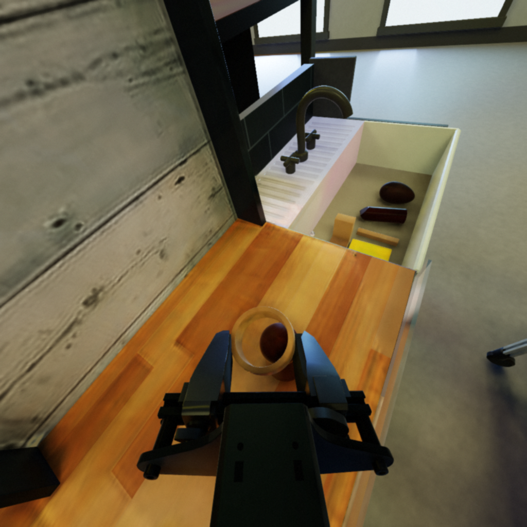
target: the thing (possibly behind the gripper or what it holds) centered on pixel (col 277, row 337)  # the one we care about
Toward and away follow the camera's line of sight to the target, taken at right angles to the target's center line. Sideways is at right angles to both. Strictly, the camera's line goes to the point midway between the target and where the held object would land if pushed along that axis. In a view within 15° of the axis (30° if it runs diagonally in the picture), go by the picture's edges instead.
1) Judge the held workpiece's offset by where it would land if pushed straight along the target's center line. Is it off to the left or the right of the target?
left

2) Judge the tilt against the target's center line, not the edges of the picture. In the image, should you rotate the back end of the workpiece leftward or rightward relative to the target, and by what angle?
Rightward, 4°

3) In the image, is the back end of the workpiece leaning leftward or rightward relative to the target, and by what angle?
Leftward, 4°

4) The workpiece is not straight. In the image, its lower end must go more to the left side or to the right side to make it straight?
left
